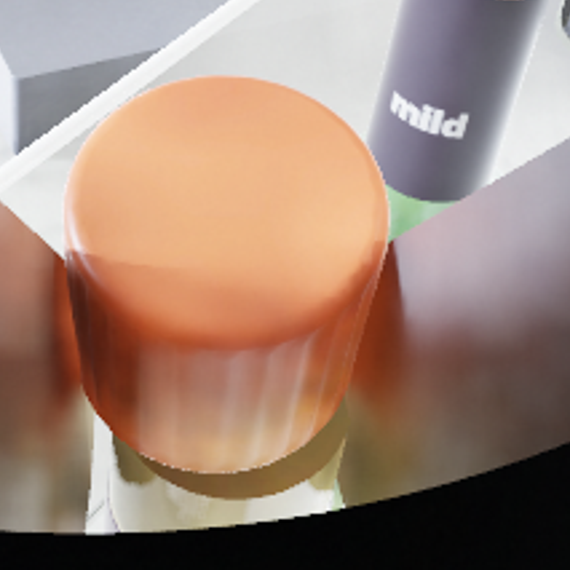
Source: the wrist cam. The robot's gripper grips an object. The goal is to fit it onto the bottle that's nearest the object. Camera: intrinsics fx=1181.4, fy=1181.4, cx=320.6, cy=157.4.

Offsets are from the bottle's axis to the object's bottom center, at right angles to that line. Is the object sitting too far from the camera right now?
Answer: Yes
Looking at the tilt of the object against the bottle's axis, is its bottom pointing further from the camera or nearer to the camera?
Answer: Further
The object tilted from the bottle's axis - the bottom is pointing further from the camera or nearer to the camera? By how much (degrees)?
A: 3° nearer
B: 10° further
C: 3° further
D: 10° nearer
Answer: B
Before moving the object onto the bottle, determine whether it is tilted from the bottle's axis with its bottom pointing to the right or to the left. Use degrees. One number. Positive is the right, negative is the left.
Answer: 0
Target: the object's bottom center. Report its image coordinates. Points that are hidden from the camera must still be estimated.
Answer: (217, 340)
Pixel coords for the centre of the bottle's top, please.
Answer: (234, 392)
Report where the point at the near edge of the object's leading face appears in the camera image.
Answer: (199, 473)
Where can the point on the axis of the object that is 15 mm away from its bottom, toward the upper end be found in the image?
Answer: (225, 245)
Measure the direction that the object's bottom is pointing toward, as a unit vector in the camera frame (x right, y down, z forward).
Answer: [-0.11, 0.59, 0.80]
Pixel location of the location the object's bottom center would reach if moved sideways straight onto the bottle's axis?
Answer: (238, 365)
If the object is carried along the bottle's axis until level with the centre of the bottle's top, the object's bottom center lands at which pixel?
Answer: (213, 366)
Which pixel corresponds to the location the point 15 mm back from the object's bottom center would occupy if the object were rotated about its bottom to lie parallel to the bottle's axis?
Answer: (231, 218)
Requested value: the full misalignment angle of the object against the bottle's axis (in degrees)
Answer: 10
